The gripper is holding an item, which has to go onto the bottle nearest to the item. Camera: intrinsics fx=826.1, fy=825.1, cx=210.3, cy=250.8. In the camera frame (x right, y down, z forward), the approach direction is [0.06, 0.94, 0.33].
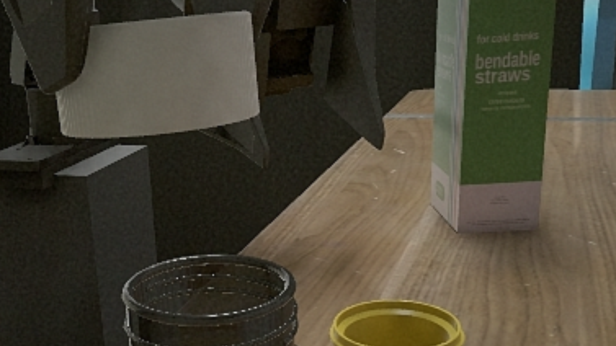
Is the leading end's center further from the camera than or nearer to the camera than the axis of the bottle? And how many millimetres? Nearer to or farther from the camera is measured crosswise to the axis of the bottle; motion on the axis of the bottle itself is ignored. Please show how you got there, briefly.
Leading end at [160, 121], bottle at [208, 282]
Gap along the axis ≈ 29.4 mm
Pushed straight on, it lands at [172, 267]
Its miss has a component of 17.0 px further from the camera
Scale that way ≈ 1.81 px/mm
Offset = 17.0 / 1.81 = 9.4 mm
Final answer: further, 9.4 mm
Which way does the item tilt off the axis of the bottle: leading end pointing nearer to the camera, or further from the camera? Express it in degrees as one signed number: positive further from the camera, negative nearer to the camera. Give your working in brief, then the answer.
If it were straight, the item would be seen about 80° from end-on
It's seen about 84° from end-on
Its upper end leans 84 - 80 = 4° further from the camera, so its leading end points nearer to the camera
Final answer: -4
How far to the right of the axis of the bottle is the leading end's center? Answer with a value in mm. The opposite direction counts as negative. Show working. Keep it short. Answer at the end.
Leading end at [160, 121], bottle at [208, 282]
Gap along the axis ≈ 29.4 mm
Pushed straight on, it lands at [172, 267]
Its miss has a component of 35.6 px to the left
Scale that way ≈ 5.12 px/mm
Offset = 35.6 / 5.12 = 7.0 mm
Final answer: -7.0
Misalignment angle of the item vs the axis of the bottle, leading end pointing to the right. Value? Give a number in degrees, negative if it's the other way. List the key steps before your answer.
Leading end at [160, 121]
10 mm back along its center line: [154, 68]
If it were straight, that would be at [156, 68]
The difference has a component of 2.1 px to the left
At about 5.4 px/mm, that's 2.1 / 5.4 = 0.4 mm
Its upper end leans asin(0.4 / 10) = 2° that way, so its leading end points to the right
Final answer: 2
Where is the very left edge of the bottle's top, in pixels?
[120, 288]
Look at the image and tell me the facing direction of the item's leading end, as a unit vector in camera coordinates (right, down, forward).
[0.10, 0.96, 0.27]
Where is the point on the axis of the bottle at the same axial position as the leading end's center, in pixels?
[199, 128]
